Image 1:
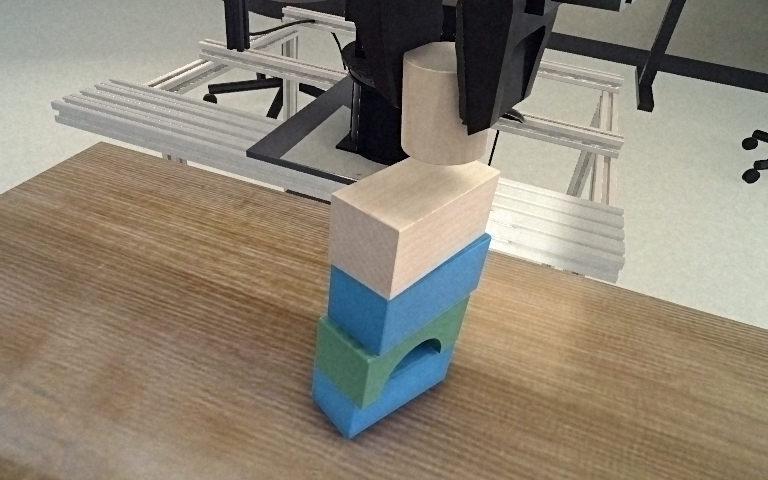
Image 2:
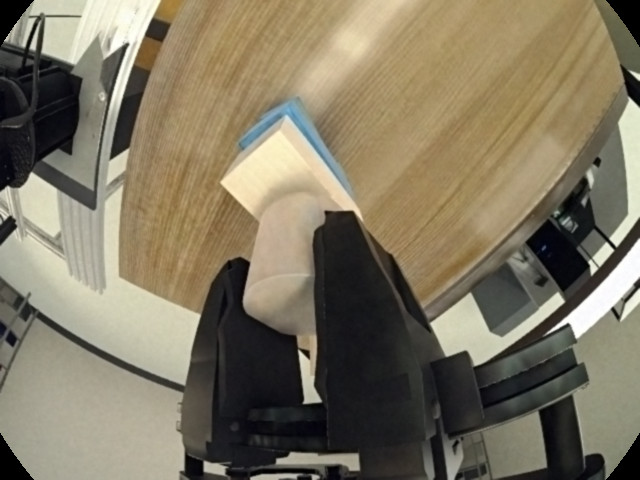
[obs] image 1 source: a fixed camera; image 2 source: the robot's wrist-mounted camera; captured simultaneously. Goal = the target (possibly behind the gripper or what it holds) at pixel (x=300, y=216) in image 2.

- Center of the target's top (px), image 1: (421, 180)
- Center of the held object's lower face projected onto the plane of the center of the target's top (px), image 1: (436, 183)
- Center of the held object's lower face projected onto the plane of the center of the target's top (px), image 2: (305, 205)
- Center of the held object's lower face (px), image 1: (443, 145)
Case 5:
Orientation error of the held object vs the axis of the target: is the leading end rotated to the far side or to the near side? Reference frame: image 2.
Near side
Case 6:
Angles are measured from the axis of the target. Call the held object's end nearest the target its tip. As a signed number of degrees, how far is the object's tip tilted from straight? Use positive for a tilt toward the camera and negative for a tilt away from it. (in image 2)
+5°
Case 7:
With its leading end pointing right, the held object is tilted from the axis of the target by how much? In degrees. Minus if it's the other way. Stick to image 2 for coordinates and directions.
+1
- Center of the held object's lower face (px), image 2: (304, 228)
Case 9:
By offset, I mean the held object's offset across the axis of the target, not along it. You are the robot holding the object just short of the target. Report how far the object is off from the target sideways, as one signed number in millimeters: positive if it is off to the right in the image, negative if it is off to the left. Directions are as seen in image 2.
+1.8 mm
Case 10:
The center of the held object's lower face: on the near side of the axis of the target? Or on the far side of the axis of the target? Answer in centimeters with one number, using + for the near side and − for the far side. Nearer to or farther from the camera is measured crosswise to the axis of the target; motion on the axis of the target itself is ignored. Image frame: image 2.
+0.50
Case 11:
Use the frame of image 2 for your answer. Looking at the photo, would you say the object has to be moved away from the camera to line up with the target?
Yes
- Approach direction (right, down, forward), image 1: [-0.10, 0.80, 0.59]
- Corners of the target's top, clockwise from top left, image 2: (217, 181), (279, 129), (372, 247), (315, 277)
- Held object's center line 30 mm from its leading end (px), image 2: (301, 311)
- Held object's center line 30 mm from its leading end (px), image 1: (450, 55)
